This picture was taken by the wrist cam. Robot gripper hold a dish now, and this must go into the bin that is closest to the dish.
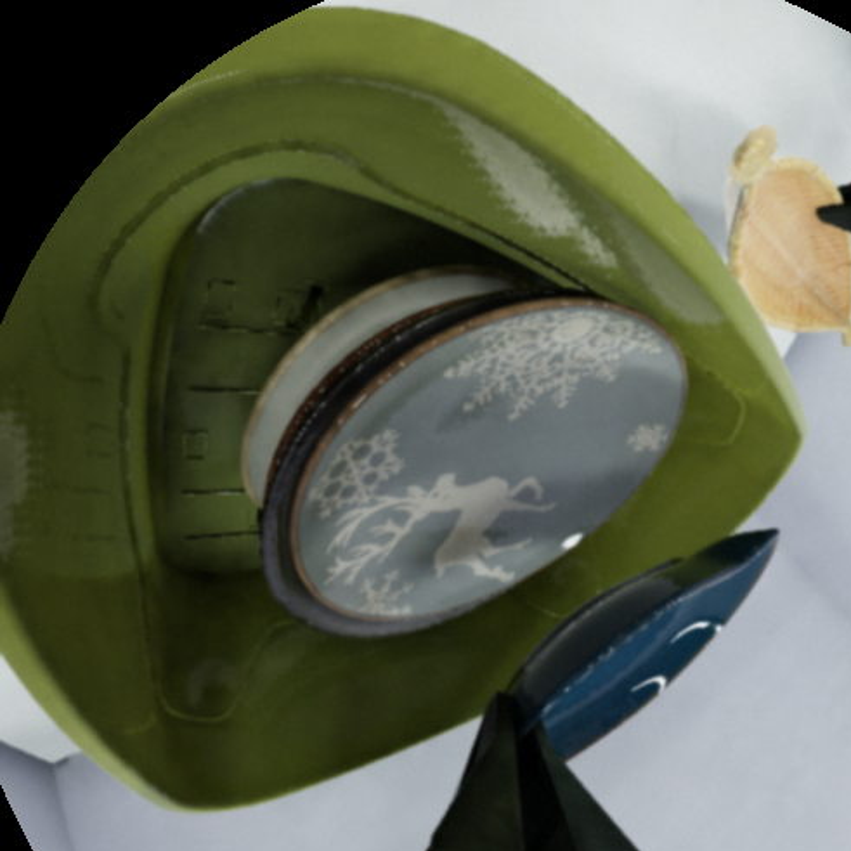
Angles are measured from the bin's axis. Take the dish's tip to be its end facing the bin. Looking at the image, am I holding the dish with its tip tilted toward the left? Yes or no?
Yes
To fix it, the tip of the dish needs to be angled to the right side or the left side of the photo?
It needs to be angled to the right side.
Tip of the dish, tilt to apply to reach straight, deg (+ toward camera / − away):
8°
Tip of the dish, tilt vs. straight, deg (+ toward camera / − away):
-8°
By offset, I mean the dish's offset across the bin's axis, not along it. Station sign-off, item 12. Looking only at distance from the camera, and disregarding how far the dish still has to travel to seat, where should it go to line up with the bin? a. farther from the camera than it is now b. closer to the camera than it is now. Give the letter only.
b
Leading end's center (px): (589, 648)
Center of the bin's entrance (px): (565, 609)
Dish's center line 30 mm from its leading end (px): (628, 692)
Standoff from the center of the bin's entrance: 18.1 mm
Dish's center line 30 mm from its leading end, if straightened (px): (625, 695)
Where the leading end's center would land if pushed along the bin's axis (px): (569, 620)
